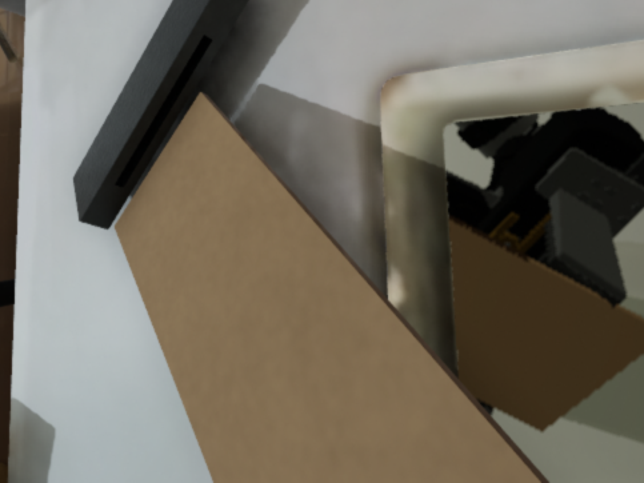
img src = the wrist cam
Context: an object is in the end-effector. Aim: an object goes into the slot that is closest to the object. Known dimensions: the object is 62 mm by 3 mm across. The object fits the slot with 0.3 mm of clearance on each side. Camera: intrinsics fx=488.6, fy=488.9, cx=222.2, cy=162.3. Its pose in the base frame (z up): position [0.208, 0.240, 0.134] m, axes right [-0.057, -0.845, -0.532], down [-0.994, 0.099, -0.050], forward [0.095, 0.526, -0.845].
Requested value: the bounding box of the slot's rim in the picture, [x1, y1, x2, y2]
[114, 34, 212, 187]
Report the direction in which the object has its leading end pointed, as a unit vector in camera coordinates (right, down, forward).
[-0.41, -0.54, 0.74]
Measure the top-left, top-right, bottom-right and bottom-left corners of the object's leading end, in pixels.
(200, 91), (206, 94), (120, 227), (113, 226)
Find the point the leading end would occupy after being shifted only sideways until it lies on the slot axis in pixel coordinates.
(161, 116)
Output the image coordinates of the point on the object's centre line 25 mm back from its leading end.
(182, 204)
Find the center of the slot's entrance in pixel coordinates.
(161, 115)
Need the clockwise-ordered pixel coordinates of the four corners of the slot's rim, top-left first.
(204, 34), (212, 39), (123, 187), (114, 184)
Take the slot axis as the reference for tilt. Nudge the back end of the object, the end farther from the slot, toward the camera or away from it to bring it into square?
Toward the camera
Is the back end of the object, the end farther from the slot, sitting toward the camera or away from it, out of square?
Away from it
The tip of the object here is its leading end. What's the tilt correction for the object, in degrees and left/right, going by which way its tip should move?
4° right
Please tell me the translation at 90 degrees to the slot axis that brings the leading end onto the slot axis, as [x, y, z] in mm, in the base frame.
[15.1, -8.4, 7.3]
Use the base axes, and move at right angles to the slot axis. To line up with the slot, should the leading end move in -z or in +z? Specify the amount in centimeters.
0.7 cm +z
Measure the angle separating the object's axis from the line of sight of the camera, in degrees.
39
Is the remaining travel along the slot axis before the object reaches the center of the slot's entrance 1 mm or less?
Yes
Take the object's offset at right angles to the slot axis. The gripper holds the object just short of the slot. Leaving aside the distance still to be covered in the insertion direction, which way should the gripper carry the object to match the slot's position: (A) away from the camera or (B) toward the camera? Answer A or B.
B
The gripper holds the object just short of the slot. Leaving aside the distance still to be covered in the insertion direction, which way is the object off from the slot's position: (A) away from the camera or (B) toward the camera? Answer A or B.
A
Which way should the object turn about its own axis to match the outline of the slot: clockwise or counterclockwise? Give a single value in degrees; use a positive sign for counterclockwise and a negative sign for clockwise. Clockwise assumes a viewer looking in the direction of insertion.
1
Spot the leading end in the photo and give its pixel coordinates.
(158, 163)
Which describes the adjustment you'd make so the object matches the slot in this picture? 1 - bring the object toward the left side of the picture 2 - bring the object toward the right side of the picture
2
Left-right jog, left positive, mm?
-8 mm
